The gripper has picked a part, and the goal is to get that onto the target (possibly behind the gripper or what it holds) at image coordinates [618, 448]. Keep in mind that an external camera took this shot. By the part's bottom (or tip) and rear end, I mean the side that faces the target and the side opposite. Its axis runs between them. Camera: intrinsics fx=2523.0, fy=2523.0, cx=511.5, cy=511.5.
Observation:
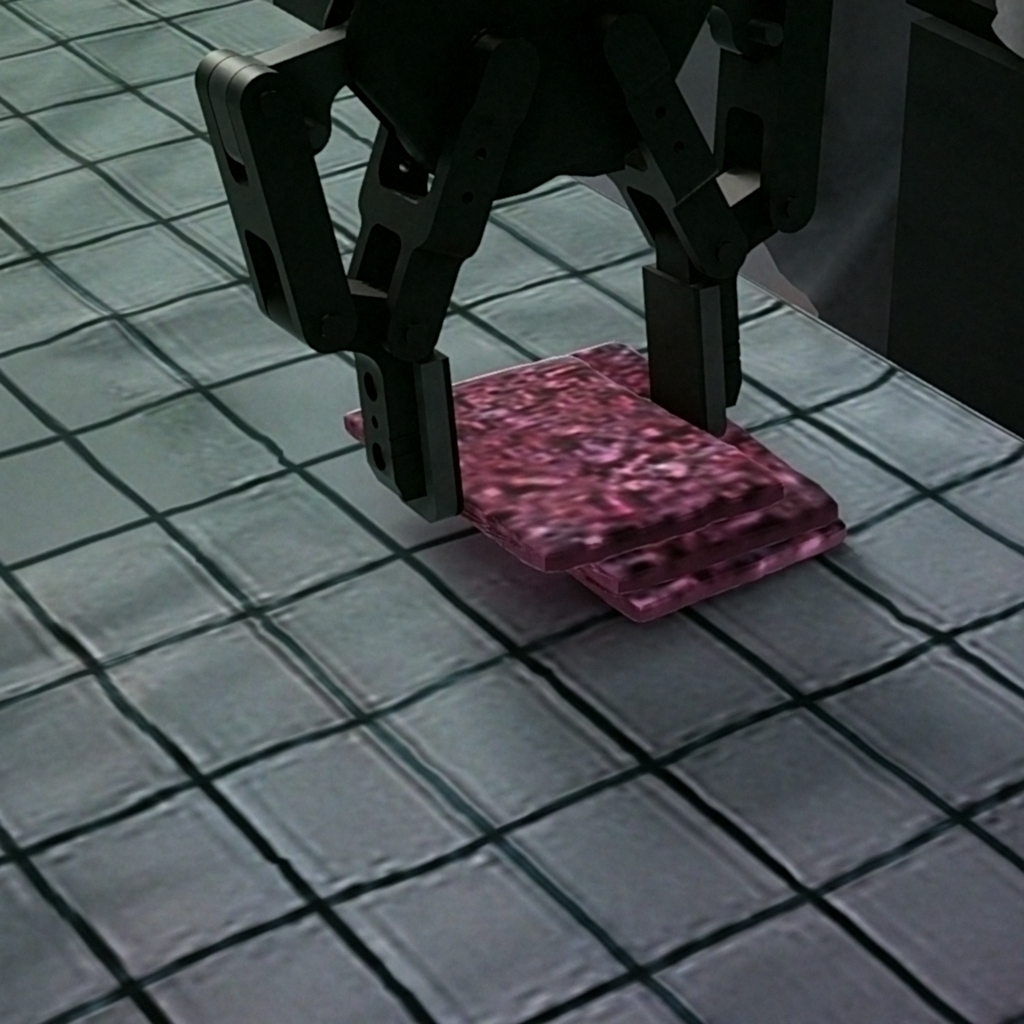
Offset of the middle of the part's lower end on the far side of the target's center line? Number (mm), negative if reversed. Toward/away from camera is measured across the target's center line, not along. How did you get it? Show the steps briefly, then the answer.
Bottom at [556, 465], target at [618, 448]
Gap along the axis ≈ 7.5 mm
Pushed straight on, it lands at [556, 495]
Its miss has a component of 46.8 px nearer to the camera
Scale that way ≈ 2.24 px/mm
Offset = 46.8 / 2.24 = 20.9 mm
Answer: -20.9
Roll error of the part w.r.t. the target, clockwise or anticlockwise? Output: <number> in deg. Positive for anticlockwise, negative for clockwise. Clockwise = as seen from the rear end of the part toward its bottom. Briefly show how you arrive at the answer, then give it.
Across its bottom, its midline runs from [434, 502] to [673, 431]
Matched to the target, that would run from [435, 503] to [671, 429]
So it's rolled about 2° clockwise
Answer: -2
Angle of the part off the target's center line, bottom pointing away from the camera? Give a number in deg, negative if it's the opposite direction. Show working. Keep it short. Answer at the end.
Bottom at [556, 465]
10 mm back along its center line: [553, 424]
If it were straight, that would be at [556, 426]
The difference has a component of 2.6 px further from the camera
At about 2.24 px/mm, that's 2.6 / 2.24 = 1.2 mm
Its rear end leans asin(1.2 / 10) = 7° that way, so its bottom points nearer to the camera
Answer: -7
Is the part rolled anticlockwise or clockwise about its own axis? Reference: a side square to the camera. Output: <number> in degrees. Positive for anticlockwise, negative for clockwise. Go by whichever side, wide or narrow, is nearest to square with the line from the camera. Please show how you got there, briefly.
Across its bottom, its midline runs from [434, 502] to [673, 431]
Square to the camera, that would run from [419, 477] to [693, 454]
So it's rolled about 27° anticlockwise
Answer: 27
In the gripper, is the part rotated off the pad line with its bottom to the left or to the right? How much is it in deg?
0°
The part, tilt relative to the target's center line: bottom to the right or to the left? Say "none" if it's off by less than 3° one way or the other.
right
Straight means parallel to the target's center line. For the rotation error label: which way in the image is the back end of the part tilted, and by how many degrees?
Left, 4°
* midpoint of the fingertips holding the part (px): [561, 458]
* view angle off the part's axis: 66°
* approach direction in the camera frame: [0.01, 0.85, 0.52]
